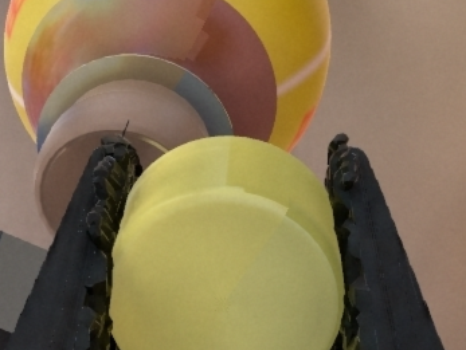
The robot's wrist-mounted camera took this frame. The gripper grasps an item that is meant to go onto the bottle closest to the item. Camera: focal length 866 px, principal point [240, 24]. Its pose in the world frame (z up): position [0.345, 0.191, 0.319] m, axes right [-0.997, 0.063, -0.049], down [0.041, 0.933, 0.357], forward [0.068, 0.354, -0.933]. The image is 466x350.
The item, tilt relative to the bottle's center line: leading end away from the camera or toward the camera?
away
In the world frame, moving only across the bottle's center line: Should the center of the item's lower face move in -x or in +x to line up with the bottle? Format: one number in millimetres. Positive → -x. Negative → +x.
-16.8
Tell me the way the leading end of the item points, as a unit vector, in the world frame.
[0.02, 0.12, -0.99]
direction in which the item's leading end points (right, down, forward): [0.03, -0.24, 0.97]
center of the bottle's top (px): [117, 200]
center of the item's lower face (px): [229, 237]
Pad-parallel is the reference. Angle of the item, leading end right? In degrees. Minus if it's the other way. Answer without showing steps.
2
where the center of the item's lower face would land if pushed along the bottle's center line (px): [232, 208]
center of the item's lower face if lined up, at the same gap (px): [108, 228]
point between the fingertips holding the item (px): [229, 157]
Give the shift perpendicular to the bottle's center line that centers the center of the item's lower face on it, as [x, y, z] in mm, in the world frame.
[16.8, -2.0, 0.0]
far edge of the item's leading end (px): [206, 331]
